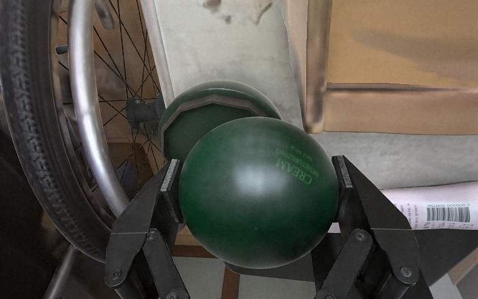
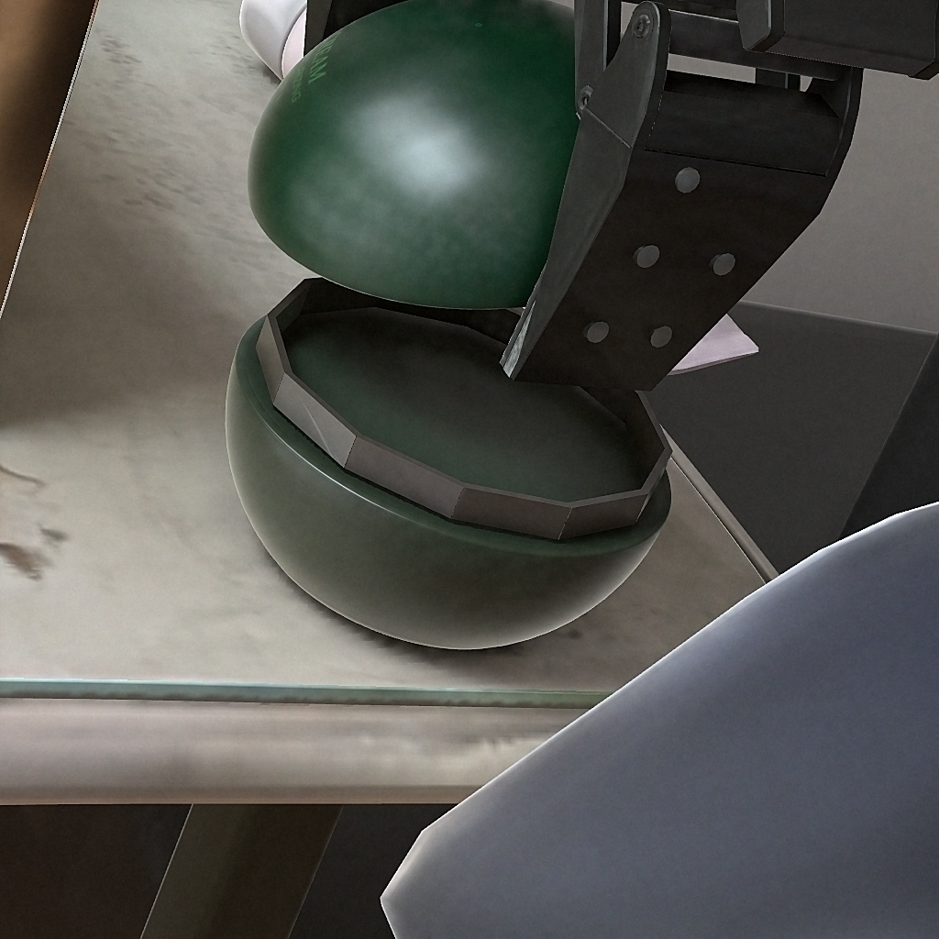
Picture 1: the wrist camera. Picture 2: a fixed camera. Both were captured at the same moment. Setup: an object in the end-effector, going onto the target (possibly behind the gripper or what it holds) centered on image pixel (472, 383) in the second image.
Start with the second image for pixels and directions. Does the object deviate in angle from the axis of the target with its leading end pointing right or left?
right
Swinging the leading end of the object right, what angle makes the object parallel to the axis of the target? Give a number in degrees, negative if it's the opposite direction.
-18
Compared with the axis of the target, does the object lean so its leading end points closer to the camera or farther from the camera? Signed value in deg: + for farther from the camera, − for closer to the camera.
+12
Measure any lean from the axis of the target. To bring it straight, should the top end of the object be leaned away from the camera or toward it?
Lean it 12 degrees away from the camera.
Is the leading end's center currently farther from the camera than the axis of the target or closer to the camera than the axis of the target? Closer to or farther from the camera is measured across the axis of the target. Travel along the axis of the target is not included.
farther
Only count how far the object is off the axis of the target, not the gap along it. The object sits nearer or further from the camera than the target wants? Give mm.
Further, 17.8 mm.
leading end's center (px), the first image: [257, 192]
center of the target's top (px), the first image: [221, 155]
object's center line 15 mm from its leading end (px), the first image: [256, 208]
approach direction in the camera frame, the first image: [0.08, -0.65, 0.76]
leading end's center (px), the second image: [478, 183]
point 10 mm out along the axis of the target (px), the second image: [492, 331]
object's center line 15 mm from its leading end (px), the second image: [478, 104]
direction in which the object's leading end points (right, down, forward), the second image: [0.00, 0.79, 0.61]
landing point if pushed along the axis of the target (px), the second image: [426, 316]
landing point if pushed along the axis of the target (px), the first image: [258, 157]
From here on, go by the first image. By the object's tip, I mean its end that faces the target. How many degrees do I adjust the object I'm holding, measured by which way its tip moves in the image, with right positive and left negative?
-2°
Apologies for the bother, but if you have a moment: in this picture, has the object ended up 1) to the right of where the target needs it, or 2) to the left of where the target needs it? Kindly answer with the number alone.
1
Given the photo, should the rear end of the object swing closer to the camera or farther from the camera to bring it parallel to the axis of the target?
farther
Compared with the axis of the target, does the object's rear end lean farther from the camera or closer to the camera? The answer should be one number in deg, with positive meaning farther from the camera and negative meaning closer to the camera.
-21
